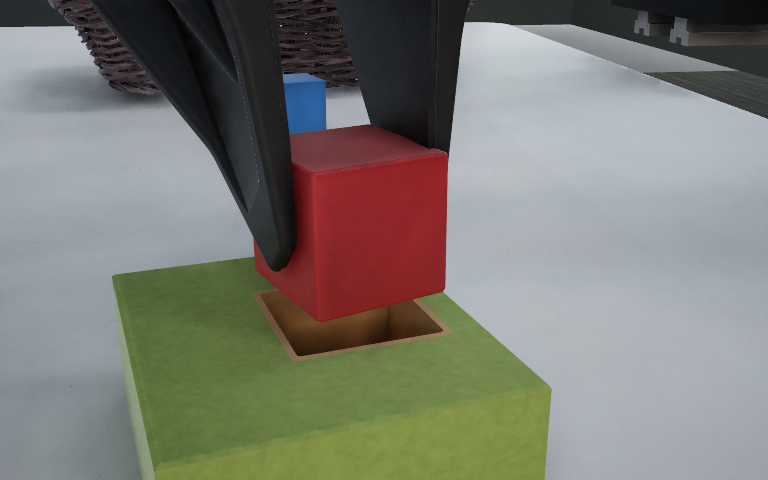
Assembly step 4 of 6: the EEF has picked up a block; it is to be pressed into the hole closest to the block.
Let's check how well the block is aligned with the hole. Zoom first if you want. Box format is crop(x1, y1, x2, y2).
crop(190, 110, 540, 460)
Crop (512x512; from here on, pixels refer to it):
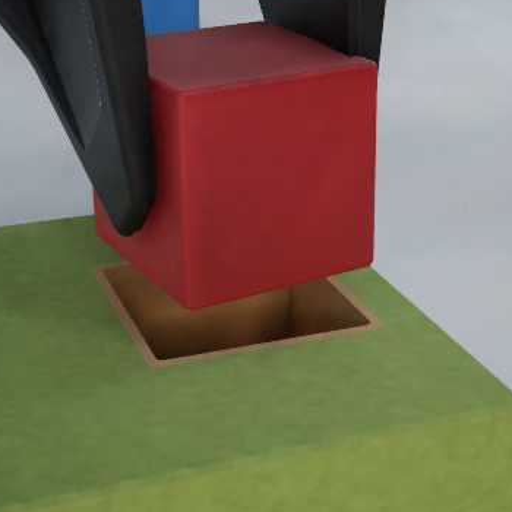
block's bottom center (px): x=230, y=251
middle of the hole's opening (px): x=230, y=295
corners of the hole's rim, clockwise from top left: x=100, y=269, x=288, y=241, x=373, y=324, x=157, y=361
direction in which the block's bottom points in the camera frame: [0.00, 0.94, 0.34]
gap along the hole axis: 6.4 mm
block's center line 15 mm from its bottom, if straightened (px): x=229, y=149

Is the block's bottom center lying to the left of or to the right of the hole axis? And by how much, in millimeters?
0.1 mm right

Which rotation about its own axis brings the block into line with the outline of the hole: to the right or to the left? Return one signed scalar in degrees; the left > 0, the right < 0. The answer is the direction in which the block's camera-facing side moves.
10

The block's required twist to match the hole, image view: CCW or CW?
CW

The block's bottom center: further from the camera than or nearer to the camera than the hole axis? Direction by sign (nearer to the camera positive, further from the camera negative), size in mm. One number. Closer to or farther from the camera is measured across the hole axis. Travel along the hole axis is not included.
-0.6
